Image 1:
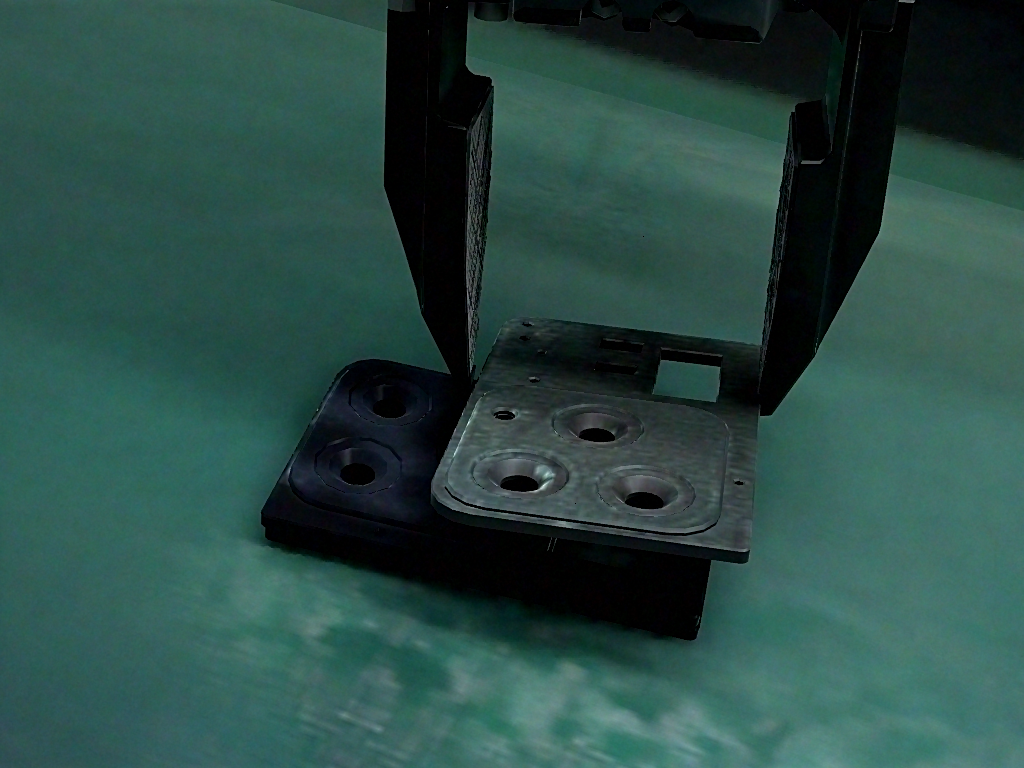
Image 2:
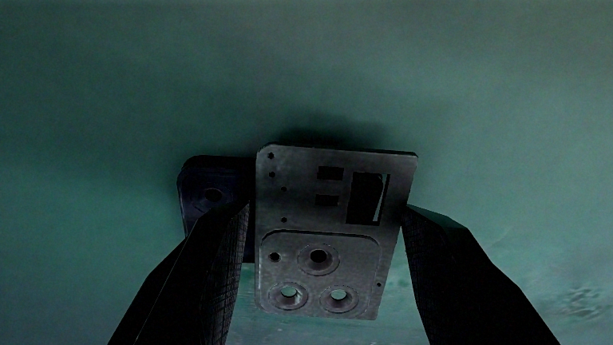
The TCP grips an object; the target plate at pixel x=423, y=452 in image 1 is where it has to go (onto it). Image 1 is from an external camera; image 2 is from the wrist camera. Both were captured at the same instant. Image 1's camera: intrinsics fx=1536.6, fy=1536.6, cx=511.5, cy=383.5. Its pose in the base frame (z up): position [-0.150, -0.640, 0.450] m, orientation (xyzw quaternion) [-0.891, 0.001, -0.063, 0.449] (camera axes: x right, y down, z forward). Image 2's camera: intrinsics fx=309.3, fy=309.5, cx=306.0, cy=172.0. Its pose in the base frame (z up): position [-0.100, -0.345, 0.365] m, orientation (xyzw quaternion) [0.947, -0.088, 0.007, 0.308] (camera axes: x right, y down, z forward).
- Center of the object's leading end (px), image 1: [610, 428]
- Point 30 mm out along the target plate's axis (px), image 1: [437, 312]
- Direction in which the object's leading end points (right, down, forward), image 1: [-0.05, 0.89, 0.45]
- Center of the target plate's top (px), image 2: [240, 225]
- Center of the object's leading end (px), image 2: [324, 241]
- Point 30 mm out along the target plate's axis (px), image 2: [229, 294]
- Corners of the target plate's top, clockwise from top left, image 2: [173, 170], [302, 177], [290, 266], [188, 264]
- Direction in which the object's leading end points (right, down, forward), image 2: [0.01, -0.44, 0.90]
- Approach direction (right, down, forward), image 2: [-0.07, -0.58, 0.81]
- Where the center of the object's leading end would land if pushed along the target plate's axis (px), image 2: [321, 220]
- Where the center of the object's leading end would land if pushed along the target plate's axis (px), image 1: [601, 477]
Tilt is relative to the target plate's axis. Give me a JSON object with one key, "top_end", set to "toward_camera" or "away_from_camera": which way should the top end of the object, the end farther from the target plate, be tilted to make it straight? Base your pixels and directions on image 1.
{"top_end": "toward_camera"}
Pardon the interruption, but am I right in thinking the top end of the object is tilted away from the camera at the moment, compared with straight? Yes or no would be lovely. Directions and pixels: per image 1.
Yes
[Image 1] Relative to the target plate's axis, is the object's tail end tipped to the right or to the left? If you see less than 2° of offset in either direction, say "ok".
Left
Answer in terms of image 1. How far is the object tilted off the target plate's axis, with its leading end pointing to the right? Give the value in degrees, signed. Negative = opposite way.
+4
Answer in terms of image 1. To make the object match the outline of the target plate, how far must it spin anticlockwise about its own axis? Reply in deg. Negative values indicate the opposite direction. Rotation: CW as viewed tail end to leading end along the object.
-2
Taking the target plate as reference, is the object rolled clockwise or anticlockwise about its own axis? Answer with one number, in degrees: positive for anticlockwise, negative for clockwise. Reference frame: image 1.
+2
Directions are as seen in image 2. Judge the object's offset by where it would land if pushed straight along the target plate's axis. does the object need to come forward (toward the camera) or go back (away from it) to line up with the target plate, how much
back, 2.1 mm
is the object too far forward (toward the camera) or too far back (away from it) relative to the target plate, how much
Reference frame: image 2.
too far forward, 2.1 mm
